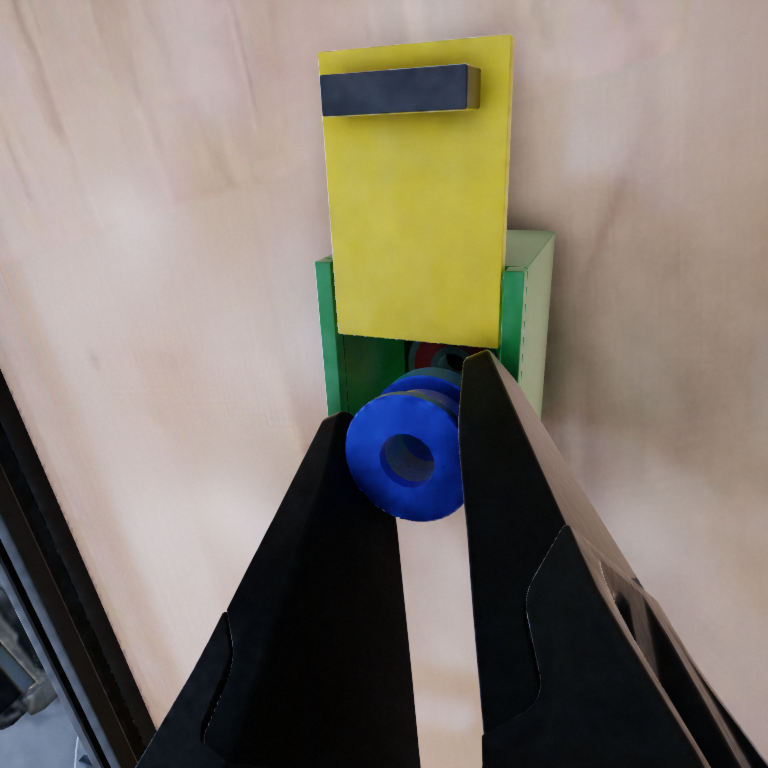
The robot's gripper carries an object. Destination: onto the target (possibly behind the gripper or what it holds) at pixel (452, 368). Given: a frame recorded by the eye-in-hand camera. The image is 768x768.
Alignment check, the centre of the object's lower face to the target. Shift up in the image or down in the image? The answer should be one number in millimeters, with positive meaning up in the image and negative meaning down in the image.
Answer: 0.5
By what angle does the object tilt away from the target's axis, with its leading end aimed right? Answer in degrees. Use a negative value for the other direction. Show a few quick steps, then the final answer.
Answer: Leading end at (437, 425)
10 mm back along its center line: (416, 449)
If it were straight, that would be at (417, 454)
The difference has a component of 1.6 px left
At about 6.47 px/mm, that's 1.6 / 6.47 = 0.2 mm
Its tail end leans asin(0.2 / 10) = 1° that way, so its leading end points right
Final answer: 1
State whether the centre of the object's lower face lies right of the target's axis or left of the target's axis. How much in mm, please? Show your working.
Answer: Leading end at (437, 425), target at (452, 368)
Gap along the axis ≈ 22.8 mm
Pushed straight on, it lands at (471, 373)
Its miss has a component of 19.6 px right
Scale that way ≈ 4.98 px/mm
Offset = 19.6 / 4.98 = 3.9 mm
Final answer: Right, 3.9 mm
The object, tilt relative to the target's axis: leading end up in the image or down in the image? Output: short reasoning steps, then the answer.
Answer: Leading end at (437, 425)
10 mm back along its center line: (416, 449)
If it were straight, that would be at (417, 454)
The difference has a component of 4.7 px up in the image
At about 5.75 px/mm, that's 4.7 / 5.75 = 0.8 mm
Its tail end leans asin(0.8 / 10) = 5° that way, so its leading end points down in the image
Final answer: Down
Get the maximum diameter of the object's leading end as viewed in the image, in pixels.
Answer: 122 px
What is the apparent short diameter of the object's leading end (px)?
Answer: 106 px
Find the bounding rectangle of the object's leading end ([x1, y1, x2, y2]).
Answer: [381, 366, 497, 480]
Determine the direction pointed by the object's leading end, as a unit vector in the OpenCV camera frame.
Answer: [0.39, -0.31, 0.87]
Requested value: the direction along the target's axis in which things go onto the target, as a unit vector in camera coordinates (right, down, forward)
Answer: [0.37, -0.39, 0.84]
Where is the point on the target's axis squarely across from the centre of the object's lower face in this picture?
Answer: (414, 418)
